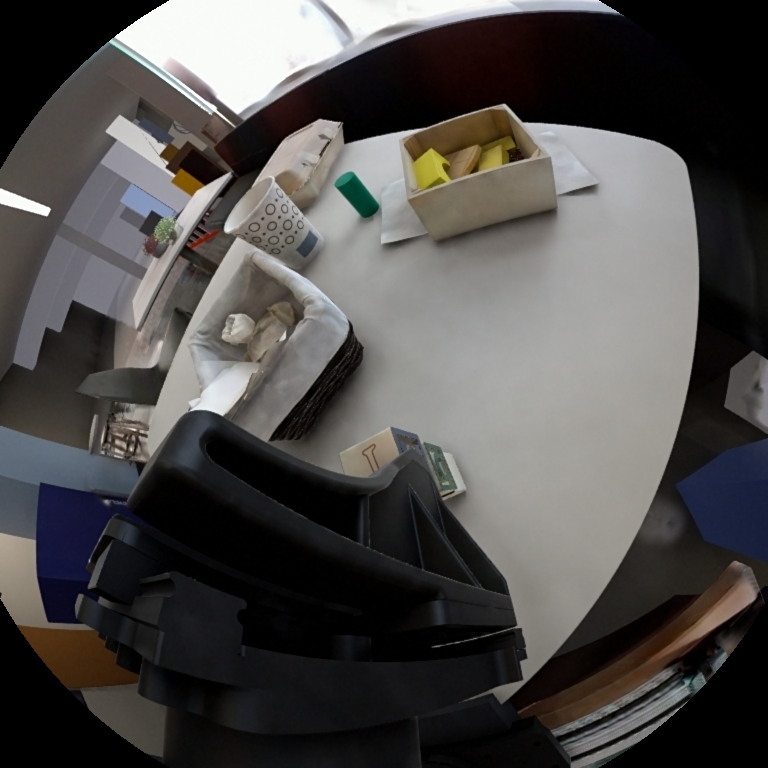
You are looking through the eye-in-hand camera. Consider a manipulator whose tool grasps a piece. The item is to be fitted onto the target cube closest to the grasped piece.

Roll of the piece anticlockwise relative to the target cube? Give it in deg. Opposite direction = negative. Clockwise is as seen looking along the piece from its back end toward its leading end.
-1
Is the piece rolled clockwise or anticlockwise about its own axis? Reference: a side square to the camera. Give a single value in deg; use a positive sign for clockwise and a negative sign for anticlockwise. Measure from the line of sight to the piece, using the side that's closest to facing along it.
-24
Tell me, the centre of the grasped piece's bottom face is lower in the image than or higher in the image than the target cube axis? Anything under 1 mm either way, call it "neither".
Higher
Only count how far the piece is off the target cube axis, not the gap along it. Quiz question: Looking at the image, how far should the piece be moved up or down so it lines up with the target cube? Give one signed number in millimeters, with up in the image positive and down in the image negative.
-2.3 mm
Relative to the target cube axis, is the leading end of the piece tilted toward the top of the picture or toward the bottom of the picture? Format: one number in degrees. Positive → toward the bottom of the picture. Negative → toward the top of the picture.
-1
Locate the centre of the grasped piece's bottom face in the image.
(402, 471)
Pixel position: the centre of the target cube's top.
(409, 476)
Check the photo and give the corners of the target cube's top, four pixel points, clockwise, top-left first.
(378, 462), (423, 440), (443, 490), (395, 510)
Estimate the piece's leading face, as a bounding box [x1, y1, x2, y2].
[371, 434, 437, 507]
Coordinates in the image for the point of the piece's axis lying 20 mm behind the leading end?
(382, 471)
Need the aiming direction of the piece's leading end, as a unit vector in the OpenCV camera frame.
[0.52, 0.26, 0.81]
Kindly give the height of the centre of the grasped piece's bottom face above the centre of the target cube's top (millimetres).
10.4
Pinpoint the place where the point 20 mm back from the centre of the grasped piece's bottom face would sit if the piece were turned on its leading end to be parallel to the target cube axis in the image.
(384, 470)
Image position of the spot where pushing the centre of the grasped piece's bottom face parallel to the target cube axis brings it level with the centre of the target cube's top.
(410, 472)
